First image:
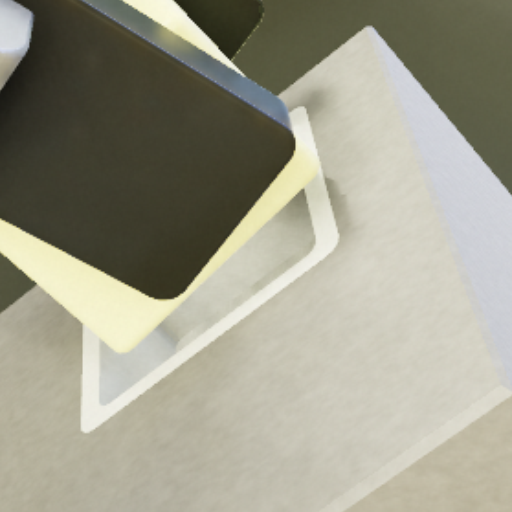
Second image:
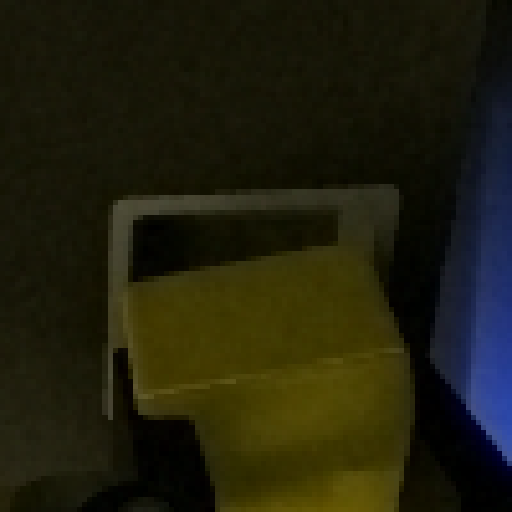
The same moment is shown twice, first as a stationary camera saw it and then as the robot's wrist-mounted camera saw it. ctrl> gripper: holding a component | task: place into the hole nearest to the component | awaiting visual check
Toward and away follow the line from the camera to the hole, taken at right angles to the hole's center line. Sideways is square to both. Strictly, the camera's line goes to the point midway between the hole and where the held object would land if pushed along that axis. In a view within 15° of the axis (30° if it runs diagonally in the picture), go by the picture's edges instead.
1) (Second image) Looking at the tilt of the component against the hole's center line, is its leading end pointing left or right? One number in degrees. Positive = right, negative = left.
3

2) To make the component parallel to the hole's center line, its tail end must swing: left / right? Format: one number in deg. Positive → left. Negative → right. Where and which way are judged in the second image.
-3

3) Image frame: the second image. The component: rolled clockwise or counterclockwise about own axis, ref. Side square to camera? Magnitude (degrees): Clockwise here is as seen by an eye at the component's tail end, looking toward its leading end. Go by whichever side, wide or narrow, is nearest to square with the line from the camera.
clockwise, 4 degrees

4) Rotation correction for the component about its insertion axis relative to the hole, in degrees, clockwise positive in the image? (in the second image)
+12

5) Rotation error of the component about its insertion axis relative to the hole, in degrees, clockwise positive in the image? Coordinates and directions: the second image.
-12

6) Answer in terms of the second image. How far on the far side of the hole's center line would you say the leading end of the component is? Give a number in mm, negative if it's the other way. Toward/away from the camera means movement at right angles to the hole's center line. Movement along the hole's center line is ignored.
2.8

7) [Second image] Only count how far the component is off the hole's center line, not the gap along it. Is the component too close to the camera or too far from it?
Too far

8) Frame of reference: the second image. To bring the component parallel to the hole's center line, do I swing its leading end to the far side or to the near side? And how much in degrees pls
near side, 2 degrees

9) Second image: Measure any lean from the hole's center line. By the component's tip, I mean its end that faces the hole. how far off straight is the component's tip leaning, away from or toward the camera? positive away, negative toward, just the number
+2°
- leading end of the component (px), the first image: (192, 214)
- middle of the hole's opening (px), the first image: (198, 260)
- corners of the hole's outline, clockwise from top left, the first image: (99, 271), (289, 124), (318, 247), (99, 411)
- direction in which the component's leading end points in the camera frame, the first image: [0.62, 0.59, 0.52]
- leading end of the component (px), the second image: (255, 351)
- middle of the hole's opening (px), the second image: (247, 309)
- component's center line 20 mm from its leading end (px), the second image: (284, 464)
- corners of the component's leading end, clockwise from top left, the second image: (118, 279), (363, 233), (384, 418), (157, 458)
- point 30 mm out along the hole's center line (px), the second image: (308, 480)
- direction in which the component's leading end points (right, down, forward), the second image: [-0.01, -0.51, 0.86]
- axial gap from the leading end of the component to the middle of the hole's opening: 4.5 mm
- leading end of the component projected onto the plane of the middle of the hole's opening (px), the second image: (247, 329)
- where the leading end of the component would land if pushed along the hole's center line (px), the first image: (220, 243)
